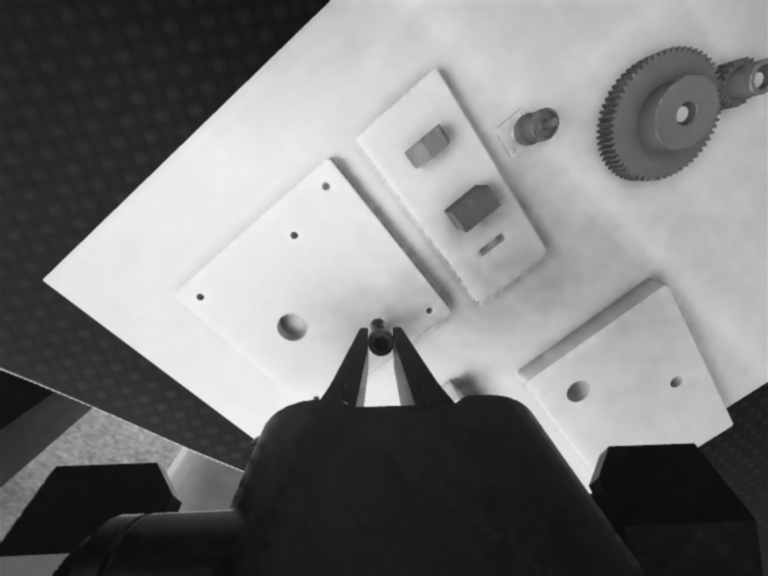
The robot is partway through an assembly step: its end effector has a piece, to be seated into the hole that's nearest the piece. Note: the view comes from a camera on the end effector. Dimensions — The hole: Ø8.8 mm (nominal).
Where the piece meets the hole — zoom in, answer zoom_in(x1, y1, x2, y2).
zoom_in(320, 300, 420, 400)
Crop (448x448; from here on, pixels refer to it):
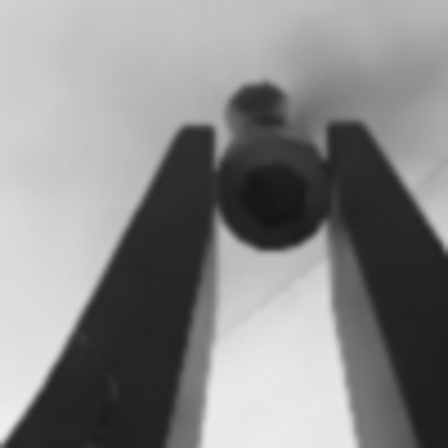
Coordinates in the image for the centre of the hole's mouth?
(259, 114)
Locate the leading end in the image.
(266, 146)
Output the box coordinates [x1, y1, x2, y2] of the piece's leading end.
[235, 114, 298, 177]
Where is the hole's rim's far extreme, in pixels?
(265, 143)
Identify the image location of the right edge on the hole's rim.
(292, 107)
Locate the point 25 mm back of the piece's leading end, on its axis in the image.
(273, 188)
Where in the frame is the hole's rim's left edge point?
(226, 121)
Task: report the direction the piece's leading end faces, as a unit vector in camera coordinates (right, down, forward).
[-0.04, -0.05, 1.00]
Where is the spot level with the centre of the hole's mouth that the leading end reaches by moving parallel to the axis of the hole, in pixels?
(264, 134)
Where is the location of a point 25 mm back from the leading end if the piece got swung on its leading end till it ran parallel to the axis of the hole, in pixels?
(287, 245)
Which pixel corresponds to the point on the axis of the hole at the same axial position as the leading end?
(262, 125)
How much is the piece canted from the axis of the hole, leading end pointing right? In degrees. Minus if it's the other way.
+1
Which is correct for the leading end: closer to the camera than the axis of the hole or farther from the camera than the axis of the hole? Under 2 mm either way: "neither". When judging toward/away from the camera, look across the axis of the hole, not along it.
Farther
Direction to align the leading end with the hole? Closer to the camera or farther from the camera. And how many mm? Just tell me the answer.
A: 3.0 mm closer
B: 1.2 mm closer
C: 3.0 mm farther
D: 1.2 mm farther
A
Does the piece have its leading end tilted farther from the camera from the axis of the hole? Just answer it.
Yes
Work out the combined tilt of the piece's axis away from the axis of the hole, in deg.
16°
